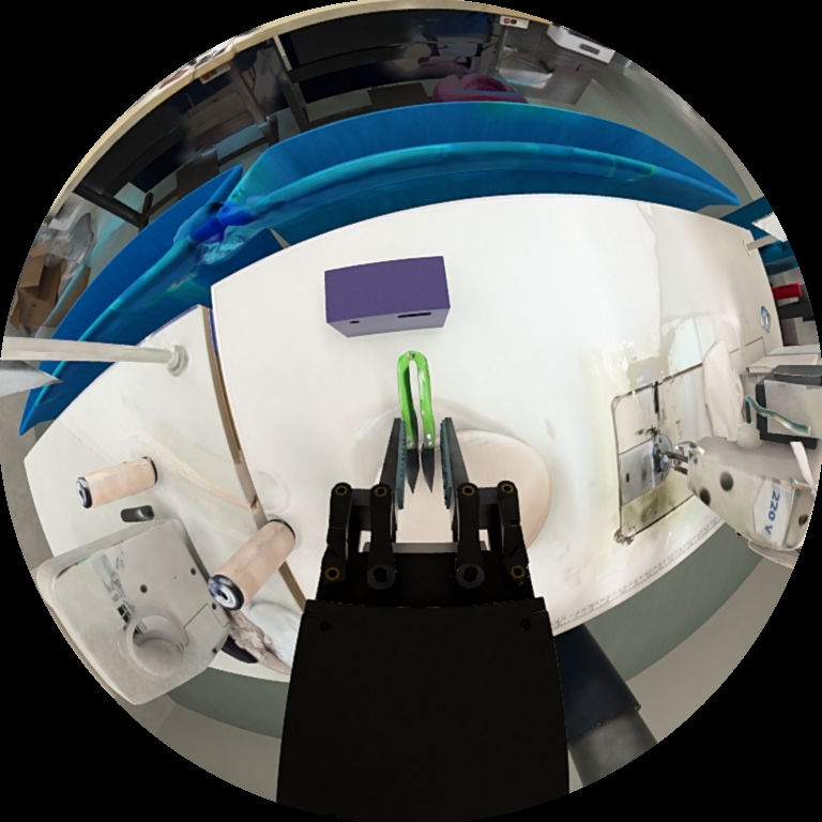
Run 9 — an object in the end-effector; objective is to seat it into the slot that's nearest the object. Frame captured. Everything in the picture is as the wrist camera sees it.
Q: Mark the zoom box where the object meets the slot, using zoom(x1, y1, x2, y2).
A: zoom(290, 250, 530, 490)
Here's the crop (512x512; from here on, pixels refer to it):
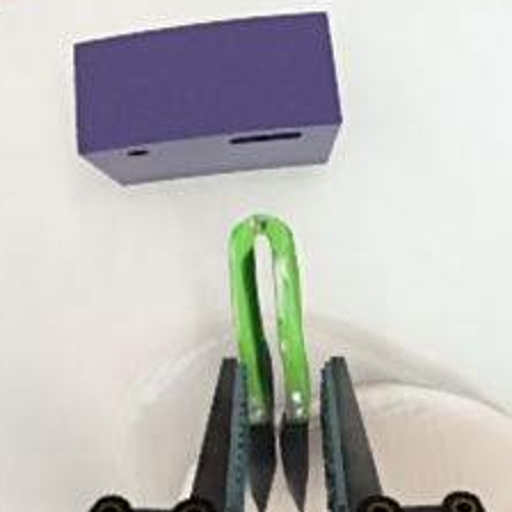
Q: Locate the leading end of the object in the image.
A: (257, 215)
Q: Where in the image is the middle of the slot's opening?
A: (265, 138)
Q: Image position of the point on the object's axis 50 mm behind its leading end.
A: (273, 364)
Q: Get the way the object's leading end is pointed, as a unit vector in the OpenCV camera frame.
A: [-0.10, -0.99, -0.07]
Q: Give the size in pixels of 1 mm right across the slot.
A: 3.0
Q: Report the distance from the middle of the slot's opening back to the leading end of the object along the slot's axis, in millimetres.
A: 26 mm
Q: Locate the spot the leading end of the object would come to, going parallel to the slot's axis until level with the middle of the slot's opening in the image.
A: (250, 141)
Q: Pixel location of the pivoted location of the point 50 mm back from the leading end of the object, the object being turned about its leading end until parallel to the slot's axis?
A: (272, 364)
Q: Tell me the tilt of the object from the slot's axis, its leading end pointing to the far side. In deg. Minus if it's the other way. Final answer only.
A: 0
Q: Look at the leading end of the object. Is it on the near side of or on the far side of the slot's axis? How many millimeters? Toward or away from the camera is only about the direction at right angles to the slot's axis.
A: Unclear from this view: probably between 2 mm to the near side and 11 mm to the far side. A closer look or another angle would help.
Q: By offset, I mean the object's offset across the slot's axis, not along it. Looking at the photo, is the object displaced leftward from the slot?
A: Yes
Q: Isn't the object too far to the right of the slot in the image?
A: No
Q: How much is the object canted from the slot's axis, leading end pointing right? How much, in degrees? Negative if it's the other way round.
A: 0
